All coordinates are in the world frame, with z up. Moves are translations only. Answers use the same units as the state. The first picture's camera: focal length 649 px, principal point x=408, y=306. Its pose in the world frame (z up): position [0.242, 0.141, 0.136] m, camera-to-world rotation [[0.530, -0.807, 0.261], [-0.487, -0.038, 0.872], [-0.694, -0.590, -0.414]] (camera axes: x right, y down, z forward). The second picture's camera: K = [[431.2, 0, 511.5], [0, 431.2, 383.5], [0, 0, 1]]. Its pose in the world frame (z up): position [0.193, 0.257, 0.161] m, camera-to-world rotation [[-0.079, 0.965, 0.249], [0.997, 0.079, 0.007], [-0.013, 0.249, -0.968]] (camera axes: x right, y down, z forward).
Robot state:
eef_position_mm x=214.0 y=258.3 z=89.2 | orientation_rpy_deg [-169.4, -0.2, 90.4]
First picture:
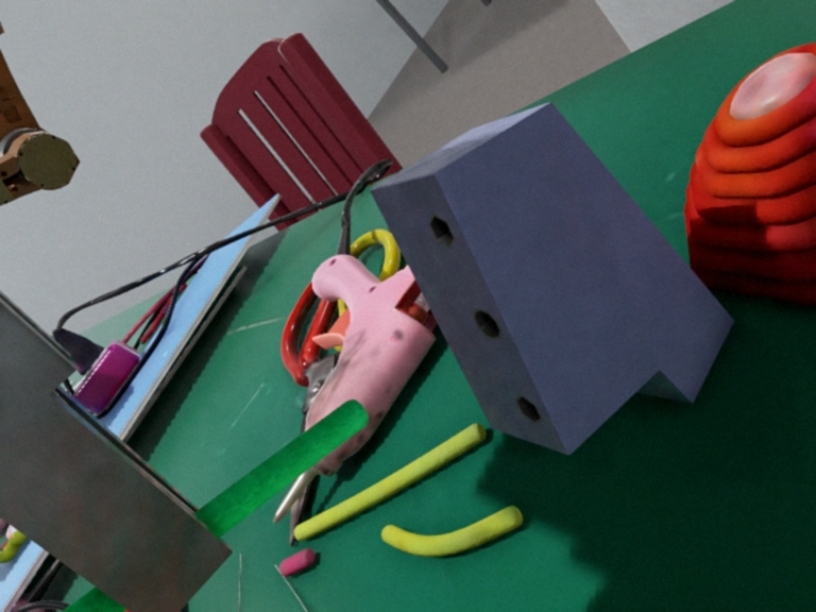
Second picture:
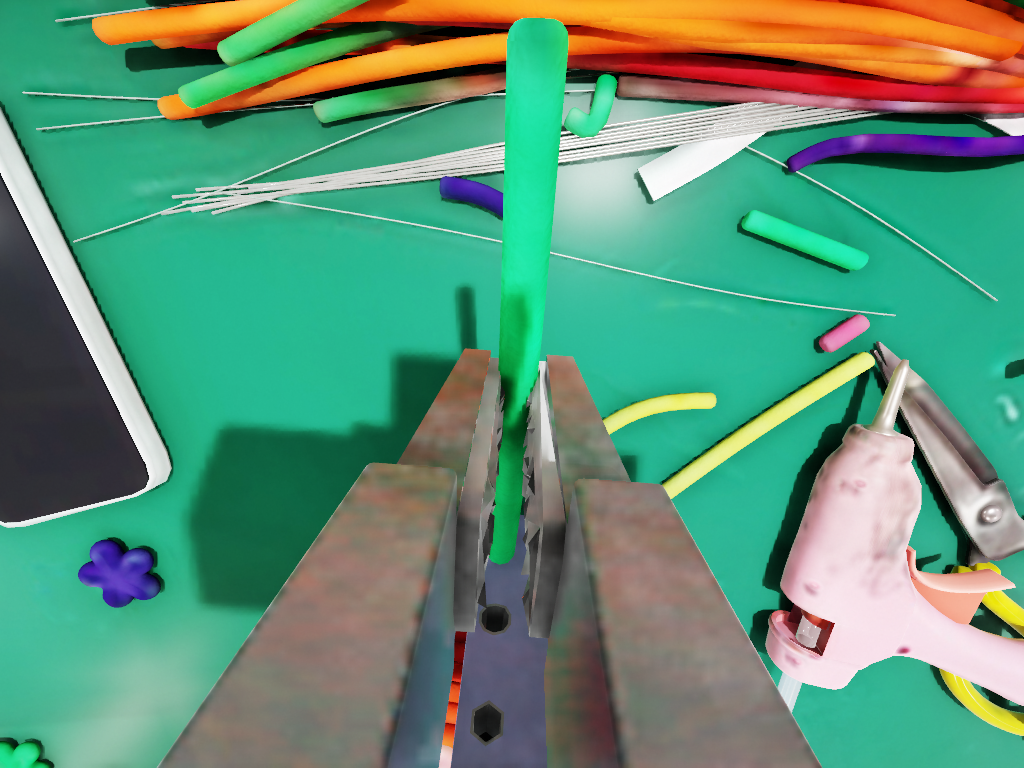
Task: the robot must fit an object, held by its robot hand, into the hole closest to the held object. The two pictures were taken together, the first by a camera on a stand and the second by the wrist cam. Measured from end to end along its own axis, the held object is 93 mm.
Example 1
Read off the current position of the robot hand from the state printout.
x=214.0 y=258.3 z=89.2
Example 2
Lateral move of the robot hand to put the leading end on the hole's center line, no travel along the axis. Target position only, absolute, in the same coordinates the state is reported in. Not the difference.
x=213.2 y=258.5 z=87.2
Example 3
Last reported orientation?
[-169.4, -0.2, 90.4]
